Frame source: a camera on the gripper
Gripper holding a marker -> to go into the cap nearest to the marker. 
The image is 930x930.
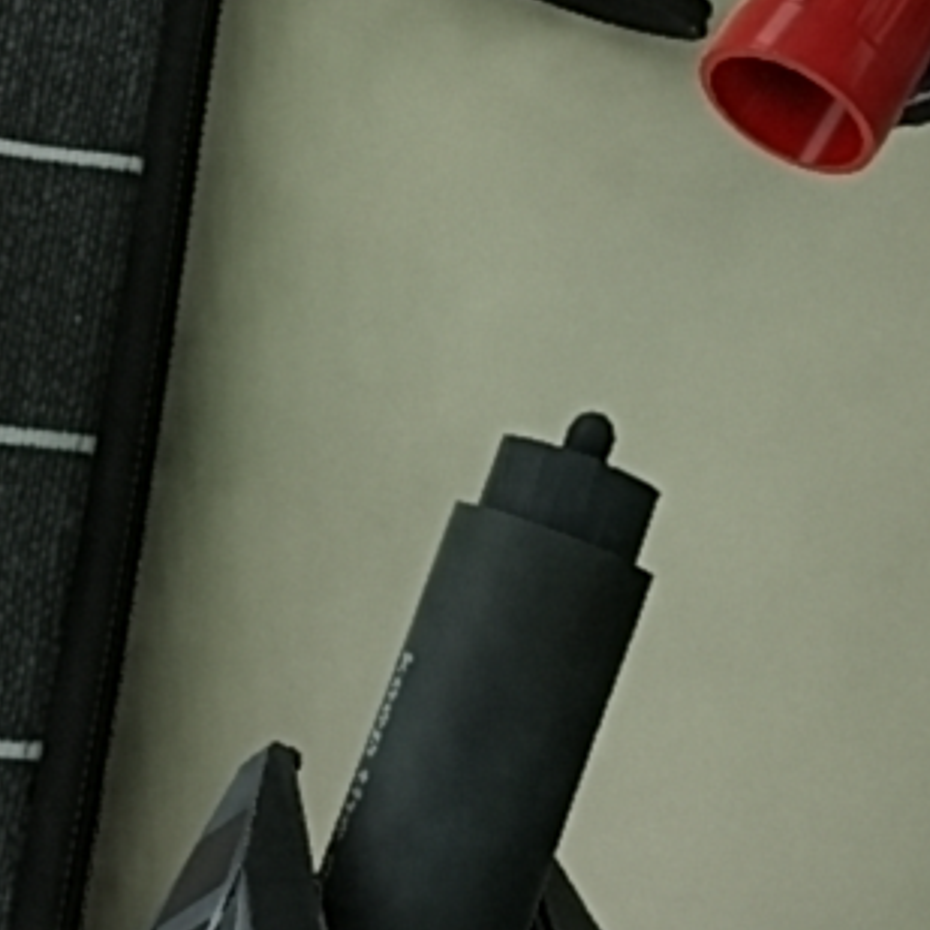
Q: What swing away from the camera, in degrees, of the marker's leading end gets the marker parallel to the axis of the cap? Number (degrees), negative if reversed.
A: 3

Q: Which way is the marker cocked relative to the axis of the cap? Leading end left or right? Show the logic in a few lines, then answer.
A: Leading end at (599, 412)
30 mm back along its center line: (484, 731)
If it were straight, that would be at (419, 699)
The difference has a component of 72.3 px right
At about 11.64 px/mm, that's 72.3 / 11.64 = 6.2 mm
Its tail end leans asin(6.2 / 30) = 12° that way, so its leading end points left
Answer: left
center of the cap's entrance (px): (784, 112)
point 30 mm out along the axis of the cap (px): (627, 363)
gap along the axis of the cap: 35.4 mm
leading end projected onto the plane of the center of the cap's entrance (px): (788, 112)
